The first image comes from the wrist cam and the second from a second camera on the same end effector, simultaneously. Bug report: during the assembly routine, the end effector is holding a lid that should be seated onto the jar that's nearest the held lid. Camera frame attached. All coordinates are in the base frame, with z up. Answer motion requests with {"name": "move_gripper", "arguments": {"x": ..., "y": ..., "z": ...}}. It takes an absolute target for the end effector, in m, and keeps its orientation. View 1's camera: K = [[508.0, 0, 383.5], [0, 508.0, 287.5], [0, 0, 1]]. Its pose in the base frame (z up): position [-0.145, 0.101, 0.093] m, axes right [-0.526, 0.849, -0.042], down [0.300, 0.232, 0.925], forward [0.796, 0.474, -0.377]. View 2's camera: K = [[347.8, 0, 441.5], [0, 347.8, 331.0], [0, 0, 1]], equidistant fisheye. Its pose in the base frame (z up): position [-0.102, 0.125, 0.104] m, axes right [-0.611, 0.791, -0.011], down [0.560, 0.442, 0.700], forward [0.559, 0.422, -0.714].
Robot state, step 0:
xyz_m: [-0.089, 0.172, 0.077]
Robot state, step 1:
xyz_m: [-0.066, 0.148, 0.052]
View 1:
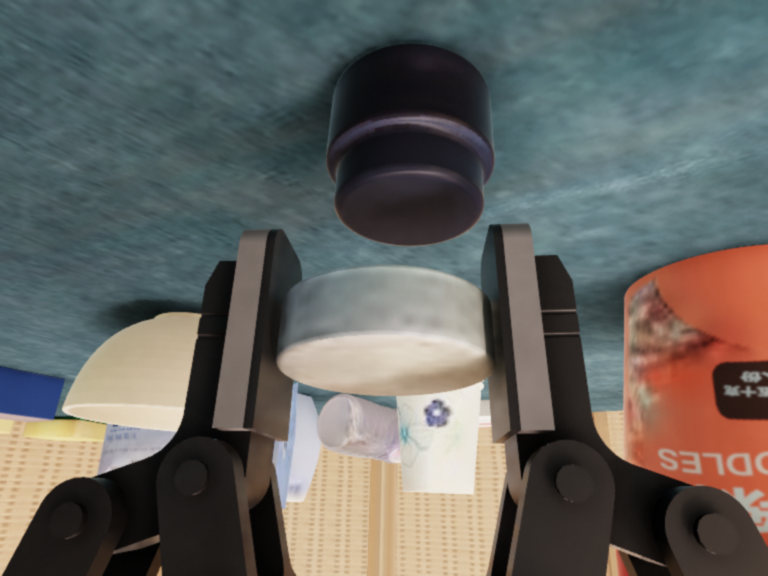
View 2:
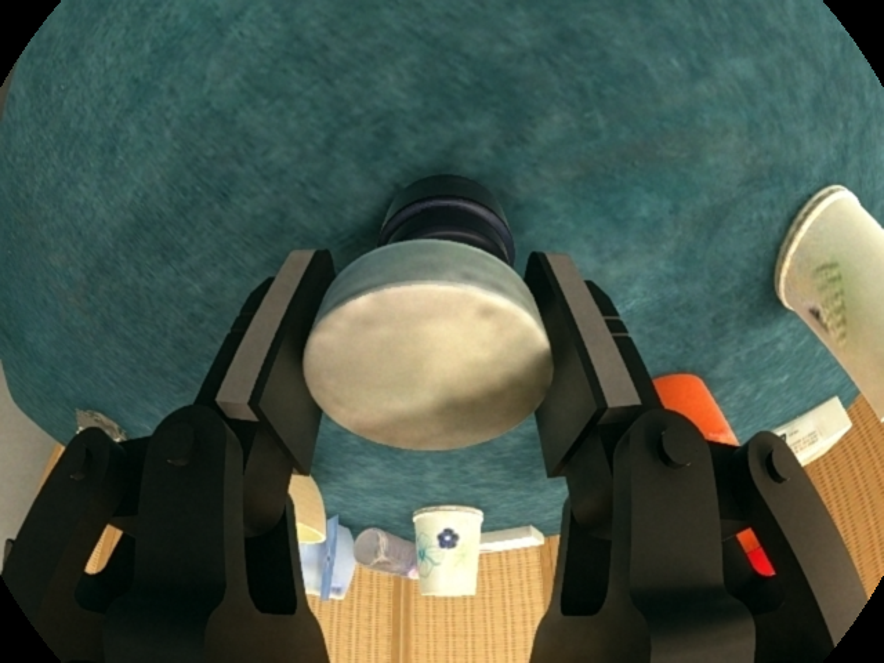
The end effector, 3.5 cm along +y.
{"name": "move_gripper", "arguments": {"x": -0.066, "y": 0.183, "z": 0.052}}

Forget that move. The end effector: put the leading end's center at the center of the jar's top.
{"name": "move_gripper", "arguments": {"x": -0.061, "y": 0.156, "z": 0.026}}
